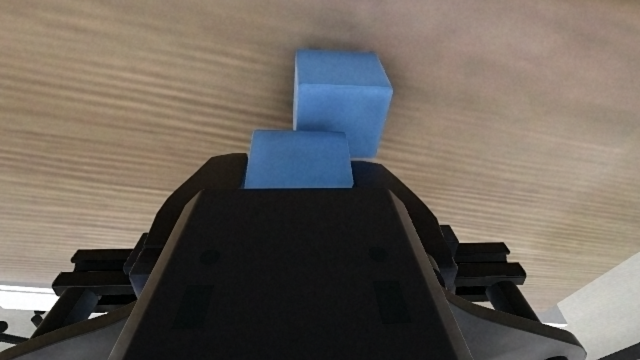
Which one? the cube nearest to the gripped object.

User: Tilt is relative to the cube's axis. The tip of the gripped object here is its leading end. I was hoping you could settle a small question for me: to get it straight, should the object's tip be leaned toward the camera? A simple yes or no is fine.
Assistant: No
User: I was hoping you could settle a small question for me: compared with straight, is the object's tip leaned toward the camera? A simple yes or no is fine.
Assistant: Yes
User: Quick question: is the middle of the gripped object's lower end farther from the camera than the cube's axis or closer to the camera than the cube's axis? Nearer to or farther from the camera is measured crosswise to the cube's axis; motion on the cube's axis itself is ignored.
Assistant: Farther
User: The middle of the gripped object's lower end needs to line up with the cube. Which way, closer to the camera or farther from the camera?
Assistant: Closer
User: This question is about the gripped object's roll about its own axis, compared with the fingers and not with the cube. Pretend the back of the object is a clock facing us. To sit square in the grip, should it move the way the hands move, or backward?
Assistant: It should move backward, 3°.
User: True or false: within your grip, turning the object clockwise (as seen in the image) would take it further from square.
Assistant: True
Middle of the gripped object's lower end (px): [298, 162]
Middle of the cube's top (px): [340, 127]
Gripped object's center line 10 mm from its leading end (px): [299, 184]
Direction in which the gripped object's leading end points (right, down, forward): [-0.05, -0.74, 0.67]
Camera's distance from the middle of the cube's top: 11.2 cm
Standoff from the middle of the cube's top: 4.3 mm
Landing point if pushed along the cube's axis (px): [298, 154]
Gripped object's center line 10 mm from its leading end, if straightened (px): [299, 183]
